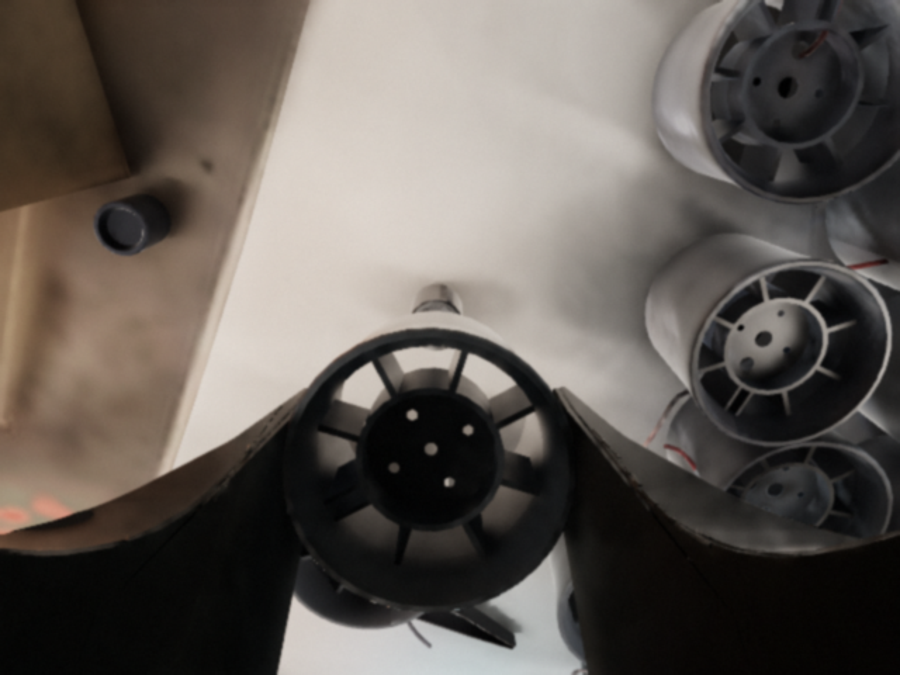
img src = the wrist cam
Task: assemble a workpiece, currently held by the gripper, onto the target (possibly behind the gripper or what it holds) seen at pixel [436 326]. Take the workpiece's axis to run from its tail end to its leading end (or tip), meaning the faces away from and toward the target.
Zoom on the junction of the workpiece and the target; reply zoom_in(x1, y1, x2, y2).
zoom_in(170, 200, 630, 660)
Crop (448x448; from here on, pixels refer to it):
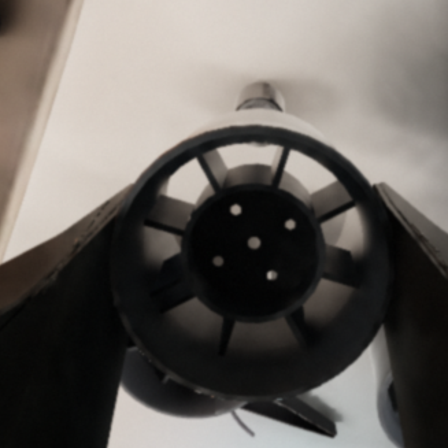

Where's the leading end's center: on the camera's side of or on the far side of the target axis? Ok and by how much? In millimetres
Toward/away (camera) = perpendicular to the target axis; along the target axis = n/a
8.0 mm to the far side

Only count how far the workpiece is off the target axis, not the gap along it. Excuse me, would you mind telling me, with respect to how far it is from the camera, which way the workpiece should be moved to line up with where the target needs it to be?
Nearer the camera

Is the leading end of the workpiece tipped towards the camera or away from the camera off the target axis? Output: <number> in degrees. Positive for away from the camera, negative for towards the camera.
12.0

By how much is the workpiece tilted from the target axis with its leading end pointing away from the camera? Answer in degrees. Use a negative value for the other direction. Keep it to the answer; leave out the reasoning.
12.0

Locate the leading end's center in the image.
x=257, y=203

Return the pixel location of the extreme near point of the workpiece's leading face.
x=260, y=108

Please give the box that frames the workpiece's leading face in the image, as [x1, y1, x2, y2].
[162, 108, 352, 293]

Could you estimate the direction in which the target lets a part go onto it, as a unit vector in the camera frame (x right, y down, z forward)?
[-0.01, -0.35, 0.94]

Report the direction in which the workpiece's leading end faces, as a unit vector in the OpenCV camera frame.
[-0.01, -0.15, 0.99]

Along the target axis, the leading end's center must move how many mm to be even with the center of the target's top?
42.9 mm

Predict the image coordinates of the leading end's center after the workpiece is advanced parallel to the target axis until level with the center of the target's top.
x=258, y=145

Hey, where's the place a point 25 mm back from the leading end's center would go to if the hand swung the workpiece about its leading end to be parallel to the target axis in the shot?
x=255, y=251
